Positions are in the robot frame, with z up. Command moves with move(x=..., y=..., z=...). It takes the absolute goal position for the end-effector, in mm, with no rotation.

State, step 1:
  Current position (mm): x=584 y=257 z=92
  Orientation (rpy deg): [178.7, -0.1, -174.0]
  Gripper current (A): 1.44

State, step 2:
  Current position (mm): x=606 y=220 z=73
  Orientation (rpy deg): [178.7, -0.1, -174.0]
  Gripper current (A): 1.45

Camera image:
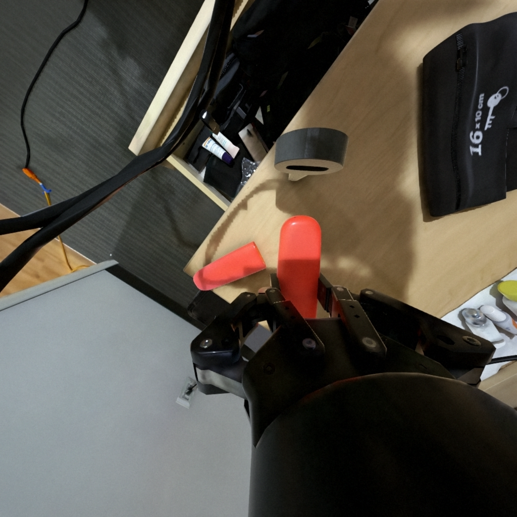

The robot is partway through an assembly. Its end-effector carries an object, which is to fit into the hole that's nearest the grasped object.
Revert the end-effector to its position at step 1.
move(x=584, y=257, z=92)
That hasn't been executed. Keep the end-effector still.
move(x=606, y=220, z=73)
